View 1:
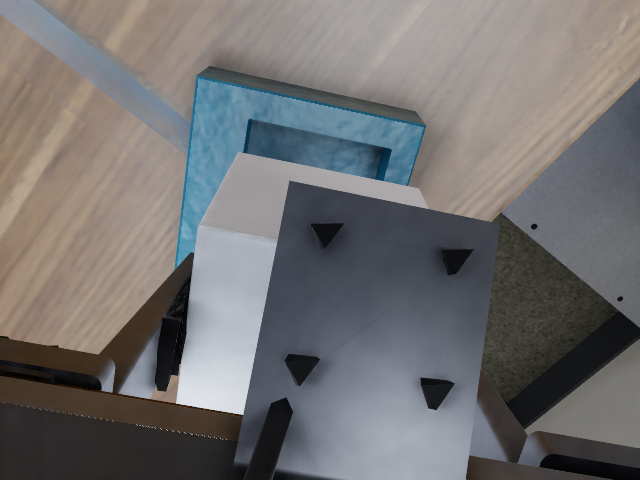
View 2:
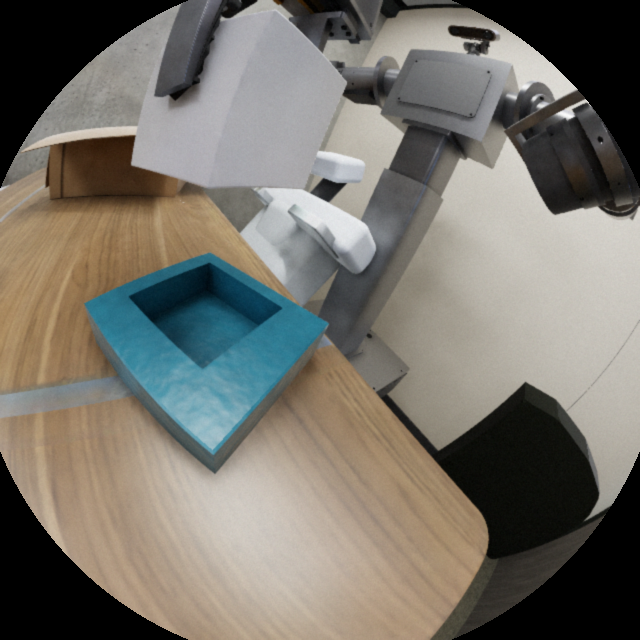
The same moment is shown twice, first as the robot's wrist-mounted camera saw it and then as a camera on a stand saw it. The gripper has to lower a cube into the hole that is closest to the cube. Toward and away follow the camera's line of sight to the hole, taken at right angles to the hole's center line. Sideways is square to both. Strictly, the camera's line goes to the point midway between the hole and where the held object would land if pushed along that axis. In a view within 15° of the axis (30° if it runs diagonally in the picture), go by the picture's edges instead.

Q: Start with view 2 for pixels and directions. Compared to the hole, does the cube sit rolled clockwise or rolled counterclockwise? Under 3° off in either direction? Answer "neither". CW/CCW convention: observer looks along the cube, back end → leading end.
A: neither
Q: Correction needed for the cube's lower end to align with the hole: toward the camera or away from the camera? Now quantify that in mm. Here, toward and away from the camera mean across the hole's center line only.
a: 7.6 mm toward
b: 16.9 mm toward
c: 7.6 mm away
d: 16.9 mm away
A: a
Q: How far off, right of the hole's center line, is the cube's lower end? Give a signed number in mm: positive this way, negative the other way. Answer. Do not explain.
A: -4.5
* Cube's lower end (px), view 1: [311, 251]
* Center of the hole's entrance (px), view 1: [306, 201]
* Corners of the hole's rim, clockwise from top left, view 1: [248, 118], [392, 149], [357, 274], [227, 249]
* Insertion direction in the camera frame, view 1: [0.00, -0.42, 0.91]
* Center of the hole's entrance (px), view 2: [205, 301]
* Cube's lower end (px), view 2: [217, 172]
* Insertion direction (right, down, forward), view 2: [-0.35, 0.75, 0.56]
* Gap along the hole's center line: 73.1 mm
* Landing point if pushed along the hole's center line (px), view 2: [198, 293]
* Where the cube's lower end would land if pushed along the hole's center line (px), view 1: [314, 186]
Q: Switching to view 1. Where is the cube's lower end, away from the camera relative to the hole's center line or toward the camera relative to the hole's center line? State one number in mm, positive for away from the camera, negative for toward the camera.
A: -8.2
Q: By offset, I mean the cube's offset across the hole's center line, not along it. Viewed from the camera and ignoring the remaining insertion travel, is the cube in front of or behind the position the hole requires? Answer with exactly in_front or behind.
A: in_front
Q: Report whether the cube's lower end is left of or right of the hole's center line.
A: Right
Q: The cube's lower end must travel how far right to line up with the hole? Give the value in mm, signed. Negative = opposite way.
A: -3.3
